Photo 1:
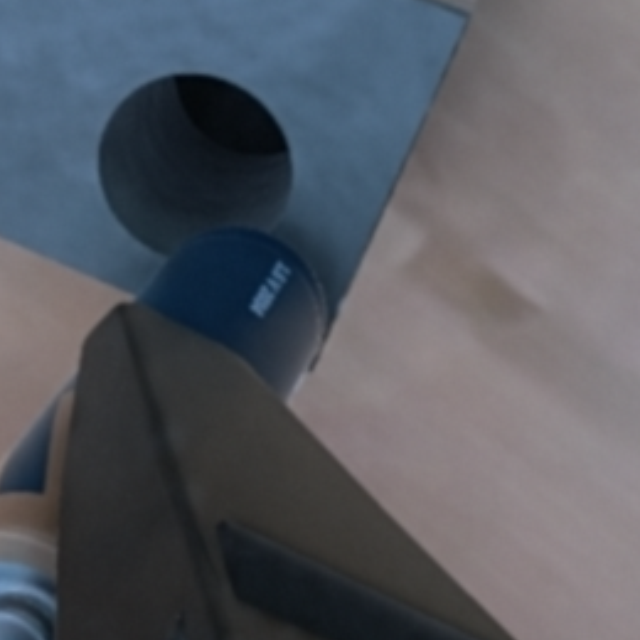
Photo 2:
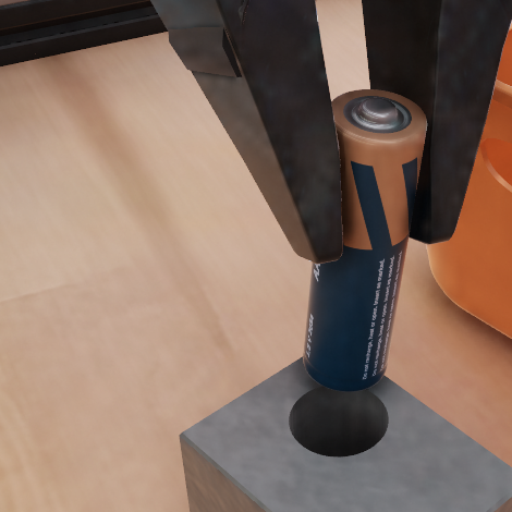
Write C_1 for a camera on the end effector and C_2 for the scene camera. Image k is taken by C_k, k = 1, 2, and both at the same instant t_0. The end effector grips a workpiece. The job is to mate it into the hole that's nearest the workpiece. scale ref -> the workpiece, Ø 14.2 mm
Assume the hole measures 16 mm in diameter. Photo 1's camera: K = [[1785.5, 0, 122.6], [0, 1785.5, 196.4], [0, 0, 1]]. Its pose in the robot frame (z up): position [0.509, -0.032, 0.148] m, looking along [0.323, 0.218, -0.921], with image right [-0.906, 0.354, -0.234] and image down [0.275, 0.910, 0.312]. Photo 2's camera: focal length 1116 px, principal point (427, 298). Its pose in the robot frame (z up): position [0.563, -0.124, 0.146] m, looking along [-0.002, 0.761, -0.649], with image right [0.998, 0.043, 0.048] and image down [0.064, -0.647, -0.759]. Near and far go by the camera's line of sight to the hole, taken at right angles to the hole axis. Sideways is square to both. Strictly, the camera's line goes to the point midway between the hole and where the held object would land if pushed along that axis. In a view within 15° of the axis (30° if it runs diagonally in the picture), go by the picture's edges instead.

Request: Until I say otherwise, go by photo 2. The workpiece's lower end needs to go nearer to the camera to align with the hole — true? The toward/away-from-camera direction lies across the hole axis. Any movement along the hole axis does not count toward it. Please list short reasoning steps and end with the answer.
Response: Photo 2: leading end at (344, 363), hole at (338, 419)
Photo 1: leading end at (242, 304), hole at (194, 169)
Let g be the gap along the axis, d the offset away from photo 2's camera, and s the offset to the right in photo 2
s ≈ 1.0 mm
In photo 2 it looks 9.3 mm out along the axis: 0.69 g + 0.73 d = 9.3
In photo 1 it looks 9.3 mm across the axis (right is positive): 0.85 d - 0.53 s = 9.3
Solving: g = 1.2 mm, d = 11.6 mm
=> Yes
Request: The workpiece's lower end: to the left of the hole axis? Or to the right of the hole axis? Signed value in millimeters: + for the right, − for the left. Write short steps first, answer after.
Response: Leading end at (344, 363), hole at (338, 419)
Gap along the axis ≈ 1.3 mm
Pushed straight in, it lands at (344, 368)
Its miss has a component of 6.2 px to the right
Scale that way ≈ 6.09 px/mm
Offset = 6.2 / 6.09 = 1.0 mm
=> 1.0
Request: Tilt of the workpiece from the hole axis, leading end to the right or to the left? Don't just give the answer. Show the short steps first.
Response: Leading end at (344, 363)
50 mm back along its center line: (378, 107)
If it were straight, that would be at (344, 103)
The difference has a component of 33.5 px to the right
At about 7.21 px/mm, that's 33.5 / 7.21 = 4.6 mm
Its tail end leans asin(4.6 / 50) = 5° that way, so its leading end points to the left
=> Left
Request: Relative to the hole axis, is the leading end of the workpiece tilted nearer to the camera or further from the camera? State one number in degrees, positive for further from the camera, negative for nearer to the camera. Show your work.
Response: If it were straight, the workpiece would be seen about 46° from end-on
It's seen about 46° from end-on
Its tail end leans 46 - 46 = 0°
=> 0
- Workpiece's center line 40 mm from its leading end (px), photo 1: (72, 556)
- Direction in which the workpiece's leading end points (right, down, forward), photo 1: [0.32, -0.33, 0.89]
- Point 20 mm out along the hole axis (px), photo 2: (338, 326)
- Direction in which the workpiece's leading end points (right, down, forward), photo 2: [-0.14, 0.75, 0.65]
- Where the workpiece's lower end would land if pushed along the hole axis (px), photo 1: (245, 298)
